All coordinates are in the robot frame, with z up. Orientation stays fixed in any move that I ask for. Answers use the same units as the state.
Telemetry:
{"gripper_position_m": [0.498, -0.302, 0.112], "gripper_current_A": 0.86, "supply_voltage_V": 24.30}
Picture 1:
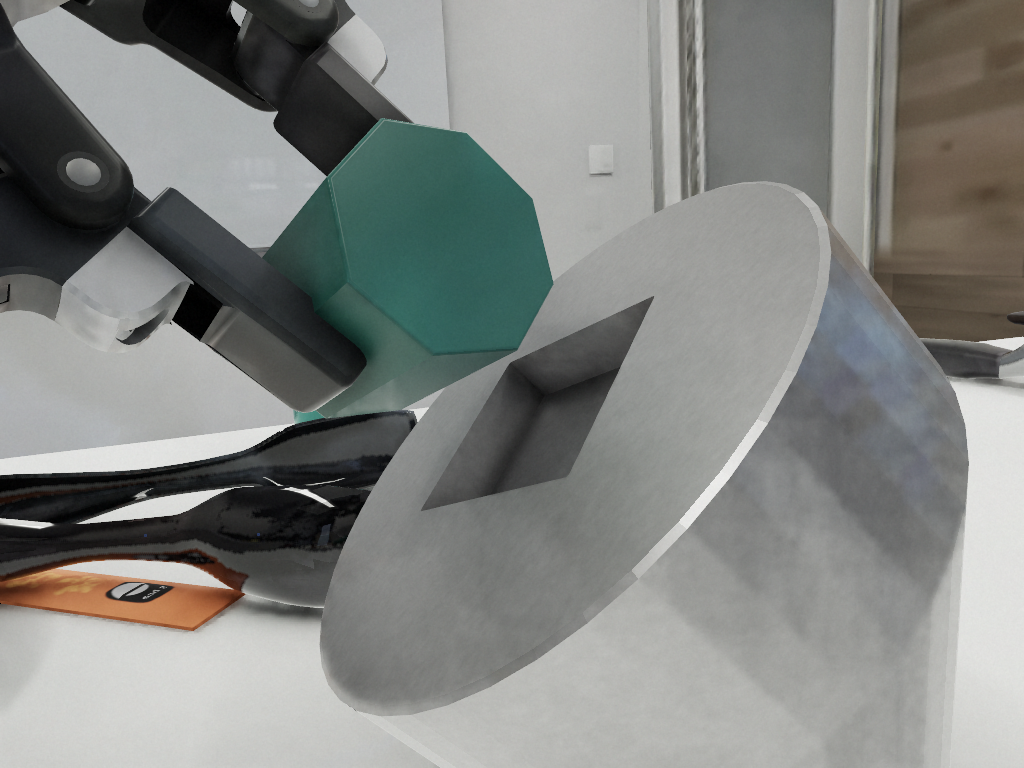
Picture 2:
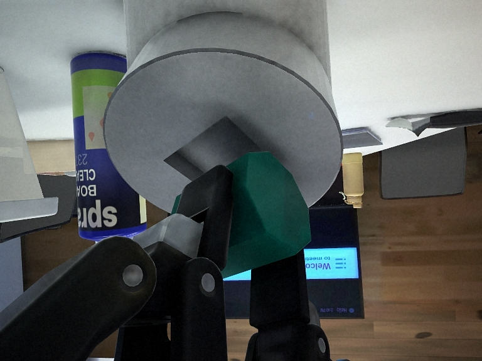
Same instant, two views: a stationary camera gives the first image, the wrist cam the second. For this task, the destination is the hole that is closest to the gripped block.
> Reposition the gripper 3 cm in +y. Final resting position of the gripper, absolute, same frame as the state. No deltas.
[0.498, -0.272, 0.112]
